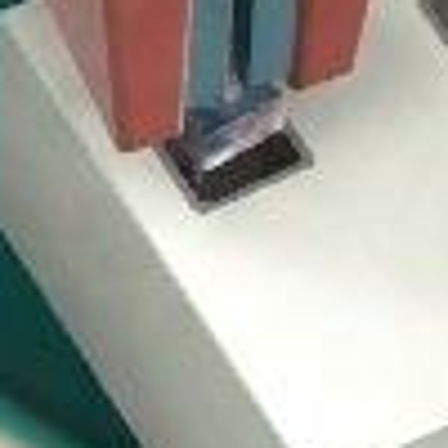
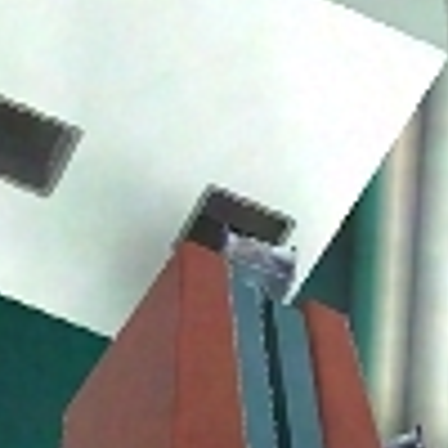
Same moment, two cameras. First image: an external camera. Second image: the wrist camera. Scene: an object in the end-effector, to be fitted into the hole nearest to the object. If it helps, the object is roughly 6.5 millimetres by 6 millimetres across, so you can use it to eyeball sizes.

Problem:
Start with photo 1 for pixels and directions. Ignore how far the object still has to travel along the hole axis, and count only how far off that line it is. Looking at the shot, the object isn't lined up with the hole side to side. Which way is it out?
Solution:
Left
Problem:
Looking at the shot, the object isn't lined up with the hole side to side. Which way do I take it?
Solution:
Right
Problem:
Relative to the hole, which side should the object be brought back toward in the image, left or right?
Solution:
Right
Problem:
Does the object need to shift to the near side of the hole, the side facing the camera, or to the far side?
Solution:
far
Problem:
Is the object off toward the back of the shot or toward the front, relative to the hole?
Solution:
Toward the front
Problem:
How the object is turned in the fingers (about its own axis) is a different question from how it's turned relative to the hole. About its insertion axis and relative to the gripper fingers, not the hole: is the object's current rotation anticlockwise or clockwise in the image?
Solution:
anticlockwise
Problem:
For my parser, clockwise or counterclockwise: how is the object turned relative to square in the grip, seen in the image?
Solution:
counterclockwise
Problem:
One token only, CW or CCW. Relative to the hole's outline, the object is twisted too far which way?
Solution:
CCW
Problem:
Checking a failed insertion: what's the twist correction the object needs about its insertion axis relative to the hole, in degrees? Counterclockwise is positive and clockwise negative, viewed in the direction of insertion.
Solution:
-5°
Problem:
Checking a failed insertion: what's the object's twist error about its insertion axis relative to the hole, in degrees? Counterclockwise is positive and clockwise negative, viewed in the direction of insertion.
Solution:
5°
